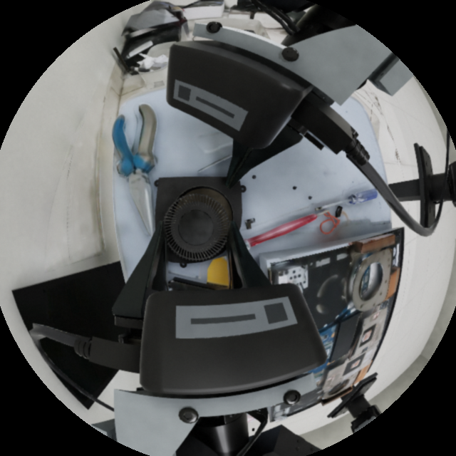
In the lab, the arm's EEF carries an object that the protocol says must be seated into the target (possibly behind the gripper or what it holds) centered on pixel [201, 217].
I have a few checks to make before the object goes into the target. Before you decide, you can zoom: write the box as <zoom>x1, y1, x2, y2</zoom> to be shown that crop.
<zoom>130, 170, 280, 320</zoom>
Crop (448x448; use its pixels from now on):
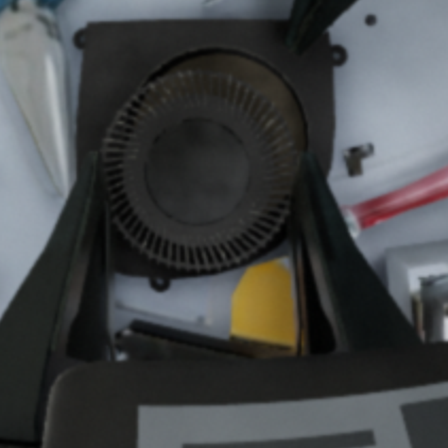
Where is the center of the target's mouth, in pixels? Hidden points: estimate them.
(214, 140)
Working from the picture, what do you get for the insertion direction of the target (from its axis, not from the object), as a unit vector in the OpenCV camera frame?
[-0.05, -0.05, 1.00]
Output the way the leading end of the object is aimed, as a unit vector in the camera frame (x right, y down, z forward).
[-0.15, -0.09, 0.98]
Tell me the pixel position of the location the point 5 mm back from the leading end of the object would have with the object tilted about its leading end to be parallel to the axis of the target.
(195, 171)
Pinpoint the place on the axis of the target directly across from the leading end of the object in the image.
(209, 139)
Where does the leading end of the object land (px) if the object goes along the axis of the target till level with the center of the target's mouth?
(203, 169)
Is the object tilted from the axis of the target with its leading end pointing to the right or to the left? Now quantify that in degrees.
Left, 6°
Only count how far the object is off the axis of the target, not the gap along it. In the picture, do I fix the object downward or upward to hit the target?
Fix it upward in the picture.
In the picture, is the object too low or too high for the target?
It's too low in the picture.
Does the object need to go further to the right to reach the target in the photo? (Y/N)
Y
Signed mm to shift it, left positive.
-3 mm
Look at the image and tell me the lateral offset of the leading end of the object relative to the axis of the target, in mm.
10 mm
